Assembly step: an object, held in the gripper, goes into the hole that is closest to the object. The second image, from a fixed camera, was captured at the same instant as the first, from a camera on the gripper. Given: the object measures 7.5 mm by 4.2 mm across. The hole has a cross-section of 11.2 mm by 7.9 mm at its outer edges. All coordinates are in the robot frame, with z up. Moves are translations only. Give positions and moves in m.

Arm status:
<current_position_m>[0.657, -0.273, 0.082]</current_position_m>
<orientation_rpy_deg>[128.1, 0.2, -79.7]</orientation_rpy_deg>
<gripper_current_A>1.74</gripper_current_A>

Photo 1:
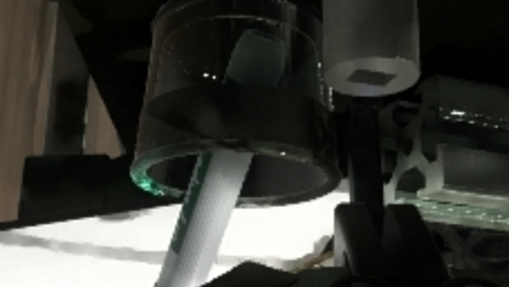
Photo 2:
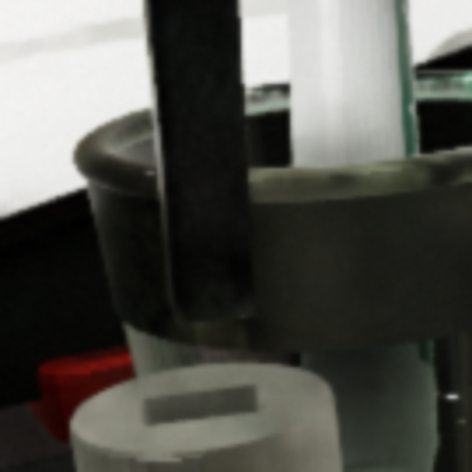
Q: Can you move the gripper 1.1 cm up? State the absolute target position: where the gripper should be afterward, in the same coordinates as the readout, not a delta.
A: [0.657, -0.273, 0.093]
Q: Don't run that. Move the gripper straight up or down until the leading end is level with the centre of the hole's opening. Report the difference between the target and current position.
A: [0.000, 0.000, -0.008]
